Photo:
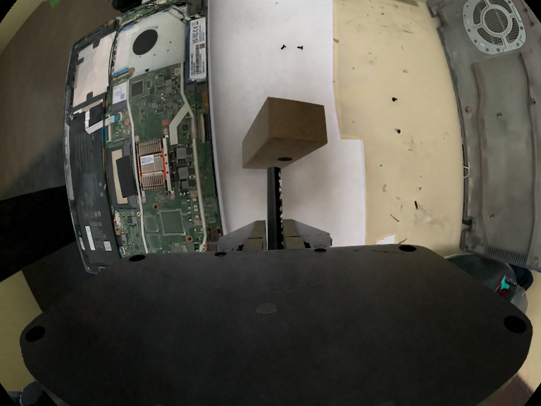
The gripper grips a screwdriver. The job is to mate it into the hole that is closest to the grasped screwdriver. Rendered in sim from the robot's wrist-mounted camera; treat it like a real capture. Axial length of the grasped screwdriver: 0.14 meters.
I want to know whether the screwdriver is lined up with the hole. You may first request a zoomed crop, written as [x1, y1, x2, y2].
[220, 130, 320, 230]
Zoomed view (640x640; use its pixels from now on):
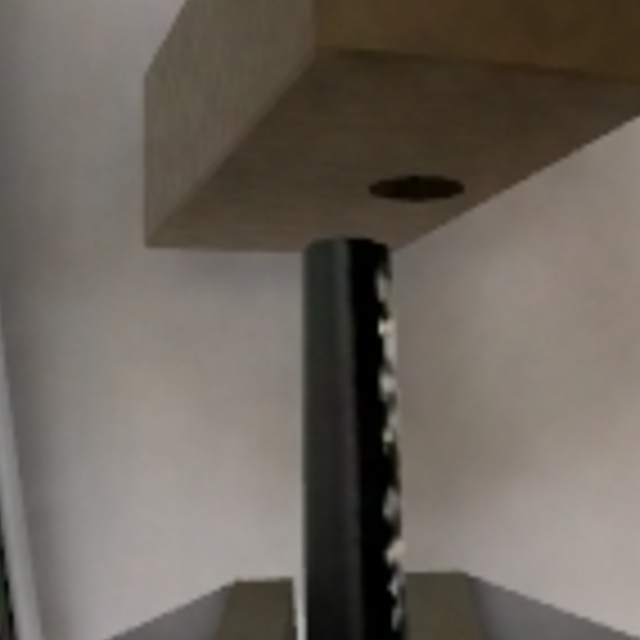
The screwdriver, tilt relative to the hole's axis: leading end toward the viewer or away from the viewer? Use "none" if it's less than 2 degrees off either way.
away
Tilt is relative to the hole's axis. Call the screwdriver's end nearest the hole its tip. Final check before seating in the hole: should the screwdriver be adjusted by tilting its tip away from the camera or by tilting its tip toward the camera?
It should be adjusted by tilting its tip 5° toward the camera.
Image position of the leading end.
[346, 251]
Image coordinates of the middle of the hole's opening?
[417, 189]
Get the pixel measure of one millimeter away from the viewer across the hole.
2.2
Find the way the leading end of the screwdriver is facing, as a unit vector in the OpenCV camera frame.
[-0.03, -0.99, 0.13]
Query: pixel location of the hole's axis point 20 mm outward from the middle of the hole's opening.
[423, 377]
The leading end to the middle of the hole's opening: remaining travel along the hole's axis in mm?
7 mm
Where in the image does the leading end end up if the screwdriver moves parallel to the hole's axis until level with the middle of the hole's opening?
[345, 187]
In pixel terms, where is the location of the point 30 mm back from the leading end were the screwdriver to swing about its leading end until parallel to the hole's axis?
[353, 542]
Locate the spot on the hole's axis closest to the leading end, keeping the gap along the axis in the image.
[419, 252]
